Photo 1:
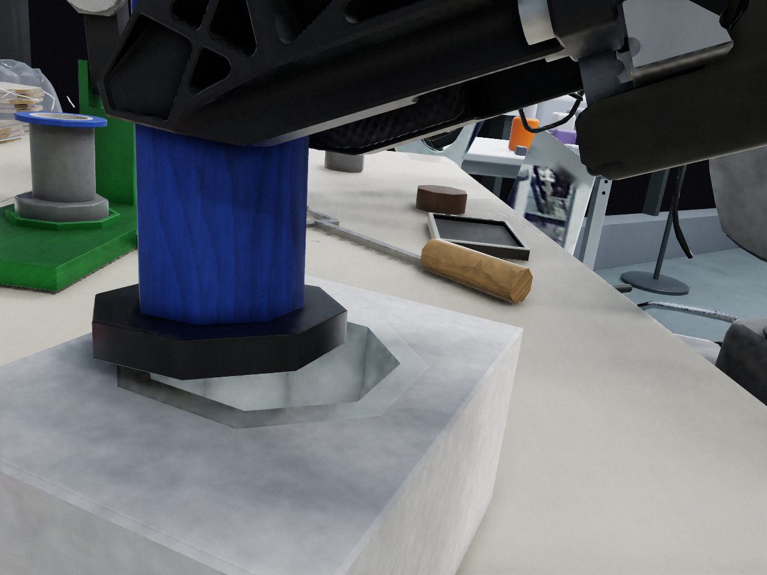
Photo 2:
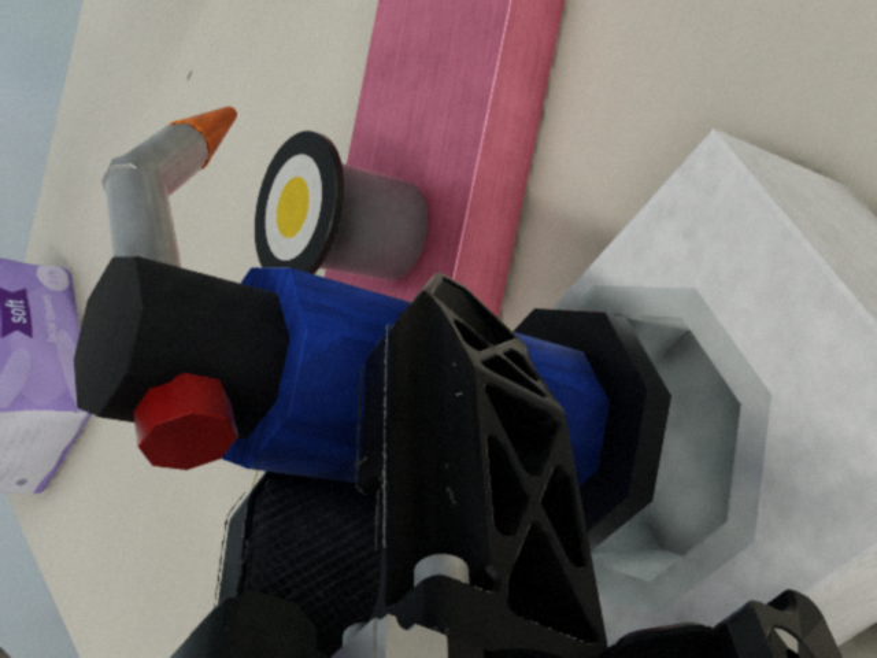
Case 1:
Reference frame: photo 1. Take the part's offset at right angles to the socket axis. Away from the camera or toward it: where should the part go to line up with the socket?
Away from it

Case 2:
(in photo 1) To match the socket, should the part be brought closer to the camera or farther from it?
Farther

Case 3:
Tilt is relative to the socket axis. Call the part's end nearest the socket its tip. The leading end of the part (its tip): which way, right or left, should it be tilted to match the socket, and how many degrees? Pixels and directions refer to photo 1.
Left, 2°

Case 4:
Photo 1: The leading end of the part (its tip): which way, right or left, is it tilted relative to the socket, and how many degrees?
Right, 2°

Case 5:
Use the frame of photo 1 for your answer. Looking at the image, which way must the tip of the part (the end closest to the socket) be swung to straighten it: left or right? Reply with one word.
left

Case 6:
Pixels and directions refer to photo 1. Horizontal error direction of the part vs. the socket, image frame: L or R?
L

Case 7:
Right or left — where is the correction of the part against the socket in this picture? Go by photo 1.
Right

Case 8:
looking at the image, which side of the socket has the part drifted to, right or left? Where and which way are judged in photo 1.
left

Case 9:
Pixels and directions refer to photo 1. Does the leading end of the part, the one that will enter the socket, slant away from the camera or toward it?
toward

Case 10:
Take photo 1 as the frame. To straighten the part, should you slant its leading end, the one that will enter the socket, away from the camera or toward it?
away
